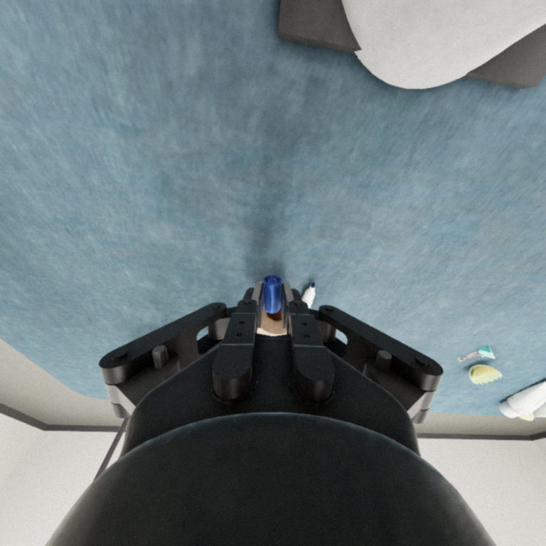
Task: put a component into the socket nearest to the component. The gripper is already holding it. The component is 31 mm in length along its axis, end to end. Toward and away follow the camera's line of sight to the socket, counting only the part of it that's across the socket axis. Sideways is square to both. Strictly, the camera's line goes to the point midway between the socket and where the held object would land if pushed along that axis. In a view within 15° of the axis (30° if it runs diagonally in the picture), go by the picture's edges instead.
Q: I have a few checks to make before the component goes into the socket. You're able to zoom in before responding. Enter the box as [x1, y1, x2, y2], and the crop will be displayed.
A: [220, 260, 320, 360]
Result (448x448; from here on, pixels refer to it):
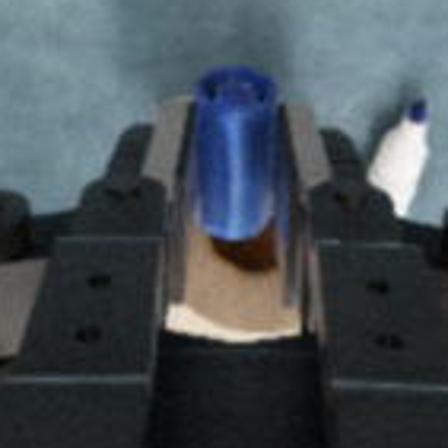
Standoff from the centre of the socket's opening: 5 mm
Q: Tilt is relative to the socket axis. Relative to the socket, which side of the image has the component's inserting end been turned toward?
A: Right
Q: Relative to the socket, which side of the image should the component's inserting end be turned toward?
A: Left
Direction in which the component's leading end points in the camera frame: [-0.02, 0.87, 0.50]
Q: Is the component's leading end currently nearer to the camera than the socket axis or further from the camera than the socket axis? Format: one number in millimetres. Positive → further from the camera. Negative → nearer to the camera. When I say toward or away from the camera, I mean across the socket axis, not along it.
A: -2
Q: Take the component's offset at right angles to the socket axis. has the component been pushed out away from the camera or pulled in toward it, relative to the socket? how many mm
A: pulled in toward the camera, 2 mm
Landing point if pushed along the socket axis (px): (229, 224)
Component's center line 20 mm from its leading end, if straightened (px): (248, 171)
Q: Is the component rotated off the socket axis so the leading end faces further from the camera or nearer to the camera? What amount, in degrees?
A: 22° nearer
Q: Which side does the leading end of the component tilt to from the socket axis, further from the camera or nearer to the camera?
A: Nearer
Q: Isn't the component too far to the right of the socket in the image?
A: No
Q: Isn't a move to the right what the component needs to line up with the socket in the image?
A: Yes
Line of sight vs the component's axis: 49°
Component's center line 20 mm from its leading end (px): (235, 135)
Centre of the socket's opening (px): (254, 225)
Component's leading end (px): (232, 215)
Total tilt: 27°
